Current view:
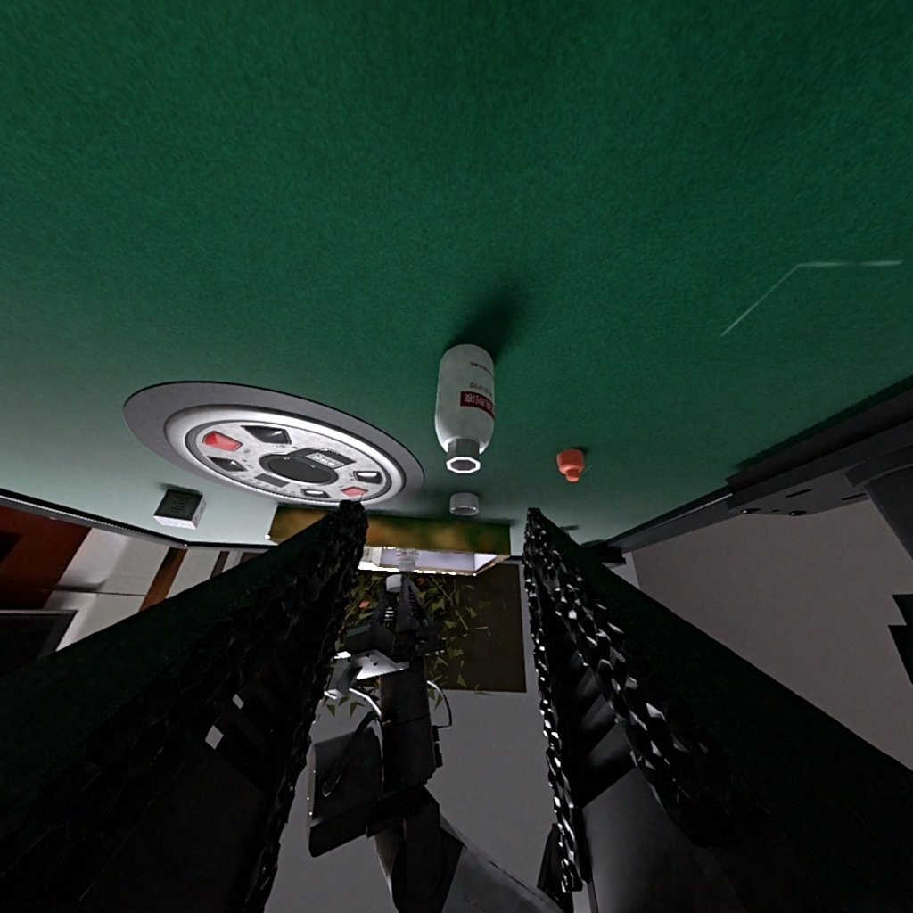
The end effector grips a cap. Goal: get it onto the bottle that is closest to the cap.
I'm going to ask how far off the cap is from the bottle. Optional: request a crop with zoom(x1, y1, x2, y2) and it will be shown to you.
zoom(350, 520, 450, 620)
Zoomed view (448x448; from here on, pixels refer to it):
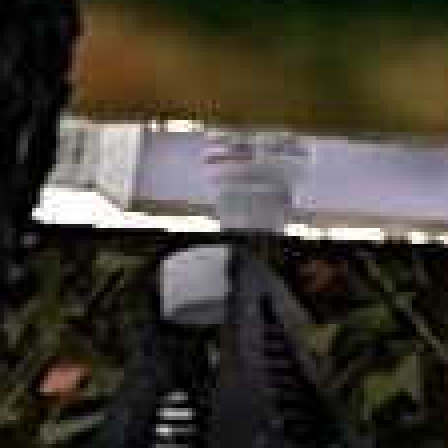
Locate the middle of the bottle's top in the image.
(251, 232)
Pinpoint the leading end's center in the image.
(209, 261)
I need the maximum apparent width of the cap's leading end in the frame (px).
94
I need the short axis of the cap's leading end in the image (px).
30
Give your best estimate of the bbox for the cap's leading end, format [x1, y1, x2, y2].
[163, 246, 256, 277]
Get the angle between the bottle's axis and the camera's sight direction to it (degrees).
84
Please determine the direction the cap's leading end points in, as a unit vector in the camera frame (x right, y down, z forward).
[-0.14, -0.77, 0.62]
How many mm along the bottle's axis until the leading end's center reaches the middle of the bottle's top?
8.7 mm
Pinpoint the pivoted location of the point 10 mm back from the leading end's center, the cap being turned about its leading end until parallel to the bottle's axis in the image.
(205, 295)
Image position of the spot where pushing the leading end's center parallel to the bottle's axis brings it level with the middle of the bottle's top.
(213, 233)
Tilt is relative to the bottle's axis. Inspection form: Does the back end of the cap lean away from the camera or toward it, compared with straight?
The back end leans 13° toward the camera.
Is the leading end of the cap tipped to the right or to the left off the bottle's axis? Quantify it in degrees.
8° left
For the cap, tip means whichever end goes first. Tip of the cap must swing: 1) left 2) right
2
